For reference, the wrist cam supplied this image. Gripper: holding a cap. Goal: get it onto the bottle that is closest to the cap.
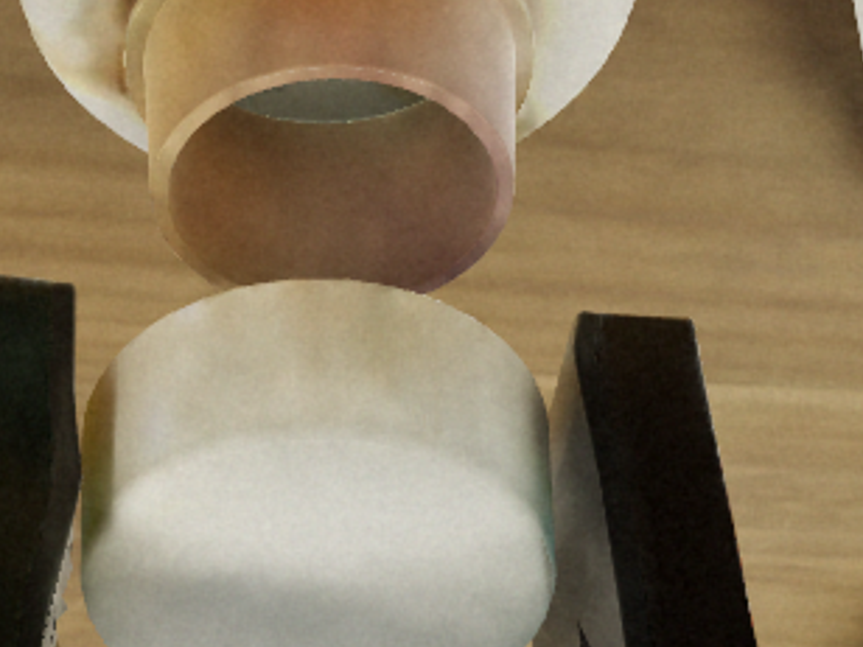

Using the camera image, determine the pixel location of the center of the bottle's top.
(331, 197)
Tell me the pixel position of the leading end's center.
(314, 434)
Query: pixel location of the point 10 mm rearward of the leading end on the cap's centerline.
(317, 572)
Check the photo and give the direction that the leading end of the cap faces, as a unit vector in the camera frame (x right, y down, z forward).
[0.03, -0.69, 0.72]
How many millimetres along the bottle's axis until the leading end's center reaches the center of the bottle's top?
13.8 mm
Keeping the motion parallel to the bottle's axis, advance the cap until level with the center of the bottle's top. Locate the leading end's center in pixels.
(310, 258)
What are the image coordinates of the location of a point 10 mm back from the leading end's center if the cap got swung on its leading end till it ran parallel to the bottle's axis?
(316, 577)
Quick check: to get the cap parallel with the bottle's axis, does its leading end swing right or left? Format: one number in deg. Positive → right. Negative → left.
0.2
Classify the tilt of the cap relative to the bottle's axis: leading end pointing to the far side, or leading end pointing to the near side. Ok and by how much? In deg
2.7° to the far side
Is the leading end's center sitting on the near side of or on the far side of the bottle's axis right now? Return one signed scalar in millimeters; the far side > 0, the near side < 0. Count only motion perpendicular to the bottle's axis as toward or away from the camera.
5.5
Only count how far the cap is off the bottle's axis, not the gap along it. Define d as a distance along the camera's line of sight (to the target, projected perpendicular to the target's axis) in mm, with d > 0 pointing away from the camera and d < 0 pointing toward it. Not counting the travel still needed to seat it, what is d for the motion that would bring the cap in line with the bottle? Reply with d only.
-5.5
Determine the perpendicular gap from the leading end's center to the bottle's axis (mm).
5.6
